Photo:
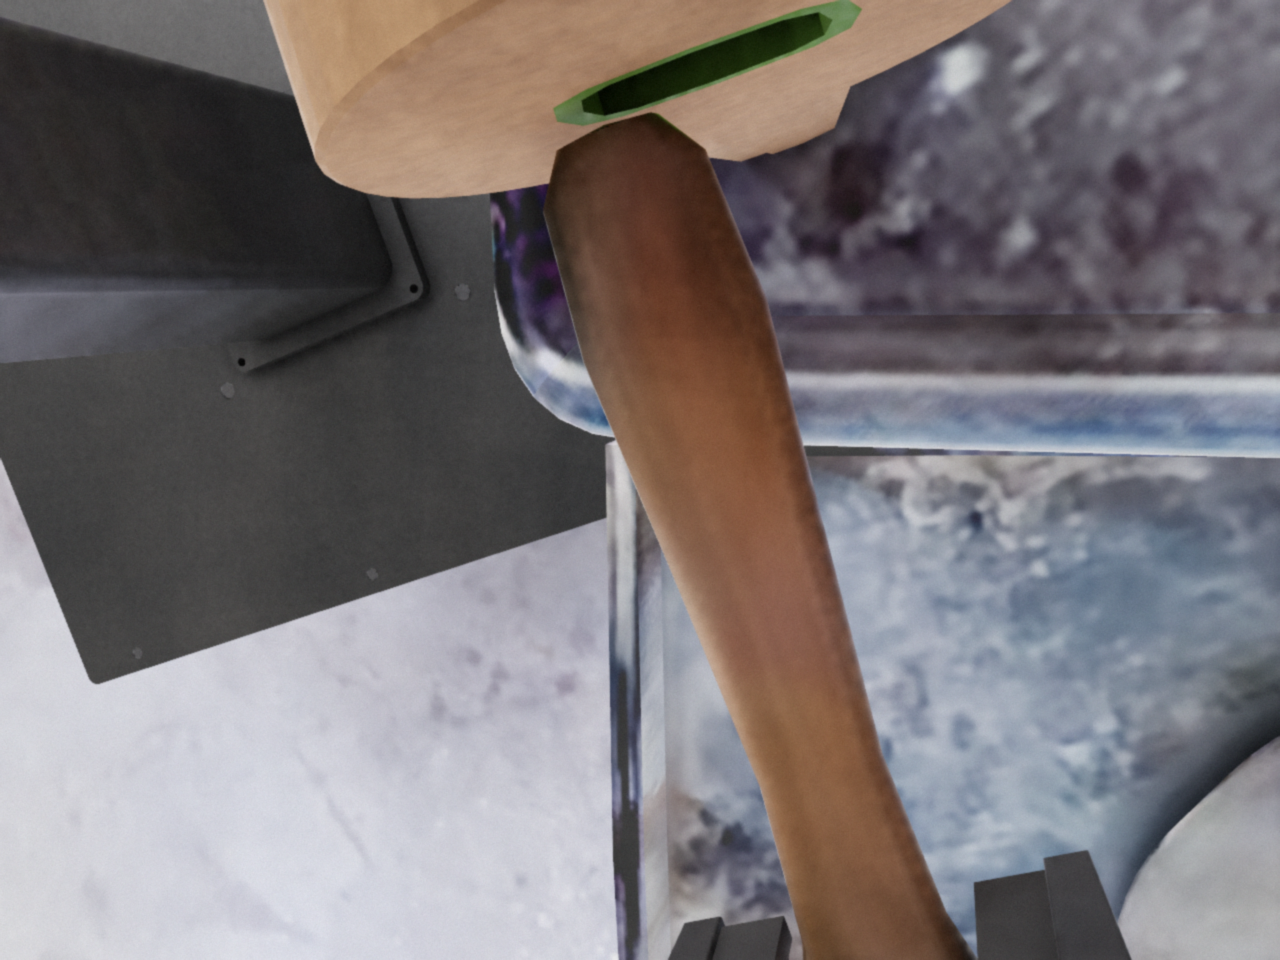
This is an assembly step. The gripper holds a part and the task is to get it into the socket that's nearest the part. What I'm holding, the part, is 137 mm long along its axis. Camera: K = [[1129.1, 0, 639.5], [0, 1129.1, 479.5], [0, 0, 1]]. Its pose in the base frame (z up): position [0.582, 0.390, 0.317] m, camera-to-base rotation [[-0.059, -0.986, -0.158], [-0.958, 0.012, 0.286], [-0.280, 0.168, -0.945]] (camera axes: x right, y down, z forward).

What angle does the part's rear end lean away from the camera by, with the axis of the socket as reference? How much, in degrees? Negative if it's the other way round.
-1
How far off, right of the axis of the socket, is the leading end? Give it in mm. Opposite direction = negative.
-11.2
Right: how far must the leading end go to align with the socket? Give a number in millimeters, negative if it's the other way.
11.2
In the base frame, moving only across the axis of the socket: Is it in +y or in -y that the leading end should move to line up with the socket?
-y
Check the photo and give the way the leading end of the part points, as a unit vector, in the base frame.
[0.96, 0.28, -0.02]
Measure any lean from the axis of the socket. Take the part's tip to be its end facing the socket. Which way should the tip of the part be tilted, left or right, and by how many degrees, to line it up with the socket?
Right, 2 degrees
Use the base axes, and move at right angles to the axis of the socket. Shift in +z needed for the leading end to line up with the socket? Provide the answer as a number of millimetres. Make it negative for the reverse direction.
-2.2
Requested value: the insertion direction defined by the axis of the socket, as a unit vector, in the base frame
[0.97, 0.25, 0.00]
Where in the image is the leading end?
(603, 124)
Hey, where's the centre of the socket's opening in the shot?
(704, 67)
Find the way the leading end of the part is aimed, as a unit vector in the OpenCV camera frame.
[-0.32, -0.95, -0.05]
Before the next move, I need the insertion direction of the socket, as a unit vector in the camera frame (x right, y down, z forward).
[-0.29, -0.95, -0.08]
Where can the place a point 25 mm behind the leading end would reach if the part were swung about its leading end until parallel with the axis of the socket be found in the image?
(676, 364)
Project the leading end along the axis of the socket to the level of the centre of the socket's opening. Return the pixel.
(597, 104)
